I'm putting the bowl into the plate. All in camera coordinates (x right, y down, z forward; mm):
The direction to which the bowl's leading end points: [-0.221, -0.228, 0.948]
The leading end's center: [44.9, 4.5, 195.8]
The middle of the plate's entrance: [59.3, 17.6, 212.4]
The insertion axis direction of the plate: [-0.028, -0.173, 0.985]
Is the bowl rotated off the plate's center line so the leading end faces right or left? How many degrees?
left, 11°
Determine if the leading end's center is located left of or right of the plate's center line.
left
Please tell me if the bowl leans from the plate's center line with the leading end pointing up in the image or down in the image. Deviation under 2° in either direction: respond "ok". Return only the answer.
up
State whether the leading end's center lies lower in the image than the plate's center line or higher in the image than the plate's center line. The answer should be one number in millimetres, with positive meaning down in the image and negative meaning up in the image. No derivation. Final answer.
-16
